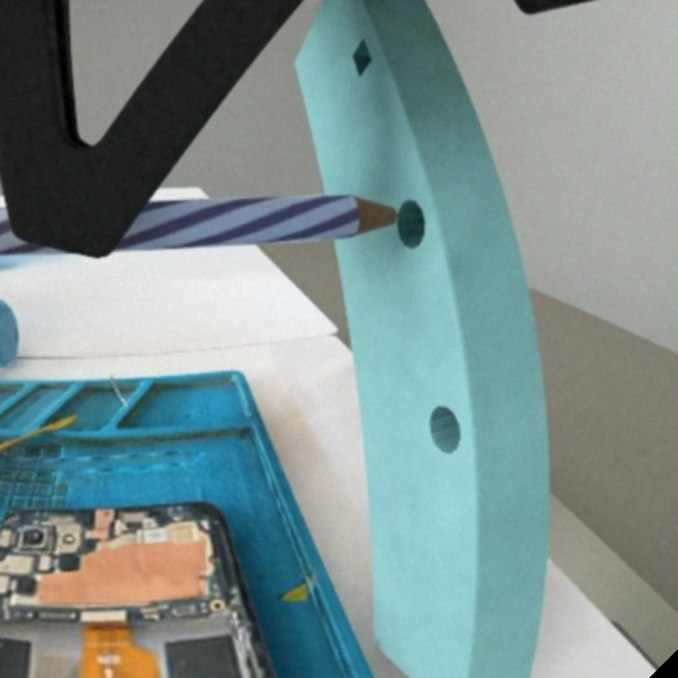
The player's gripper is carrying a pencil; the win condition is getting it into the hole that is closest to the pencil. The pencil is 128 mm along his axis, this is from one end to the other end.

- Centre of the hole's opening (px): [410, 224]
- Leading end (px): [393, 215]
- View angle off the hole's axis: 55°
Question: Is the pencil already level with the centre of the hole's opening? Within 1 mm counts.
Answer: No
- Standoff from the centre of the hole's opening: 4.0 mm
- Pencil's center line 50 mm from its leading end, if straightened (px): [98, 233]
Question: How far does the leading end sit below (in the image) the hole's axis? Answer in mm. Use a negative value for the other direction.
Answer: -1.8
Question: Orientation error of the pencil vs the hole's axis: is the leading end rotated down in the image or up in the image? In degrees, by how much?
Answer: Down, 1°
